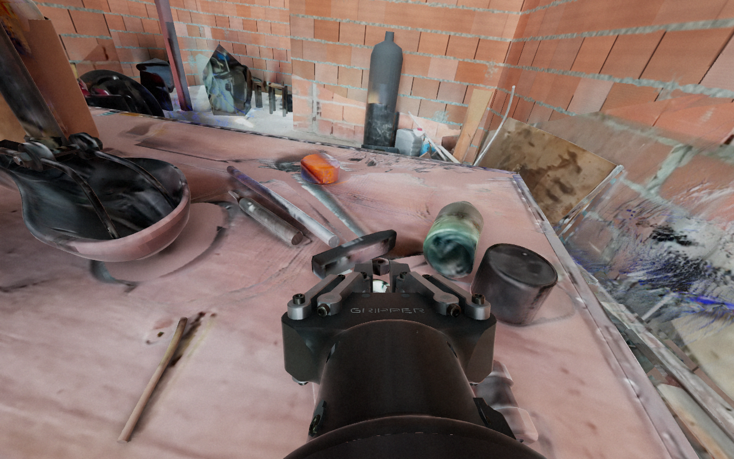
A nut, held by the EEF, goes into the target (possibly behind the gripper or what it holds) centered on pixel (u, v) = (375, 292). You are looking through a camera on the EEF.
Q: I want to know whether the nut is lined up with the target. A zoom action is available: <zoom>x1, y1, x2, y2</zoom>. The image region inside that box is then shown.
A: <zoom>320, 230, 420, 330</zoom>
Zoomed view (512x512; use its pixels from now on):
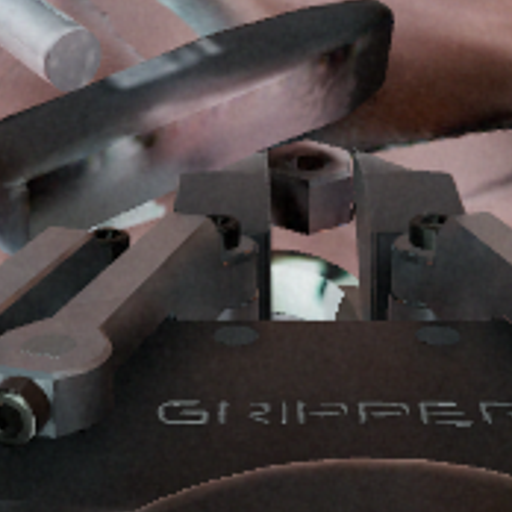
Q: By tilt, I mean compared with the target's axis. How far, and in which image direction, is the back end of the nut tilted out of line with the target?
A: 9° to the left
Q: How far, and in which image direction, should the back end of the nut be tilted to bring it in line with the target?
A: 9° to the right
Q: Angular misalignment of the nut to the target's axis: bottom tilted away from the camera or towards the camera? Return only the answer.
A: towards
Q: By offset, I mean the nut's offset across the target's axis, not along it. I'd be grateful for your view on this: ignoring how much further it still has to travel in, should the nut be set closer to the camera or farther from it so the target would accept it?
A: farther
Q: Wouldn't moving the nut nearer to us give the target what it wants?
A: No
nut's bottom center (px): (307, 213)
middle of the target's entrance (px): (286, 318)
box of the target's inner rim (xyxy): [216, 267, 357, 373]
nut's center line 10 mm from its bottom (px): (307, 159)
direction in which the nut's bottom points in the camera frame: [0.01, 0.93, 0.36]
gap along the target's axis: 28.9 mm
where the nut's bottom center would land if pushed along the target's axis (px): (285, 337)
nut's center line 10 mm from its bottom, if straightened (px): (315, 167)
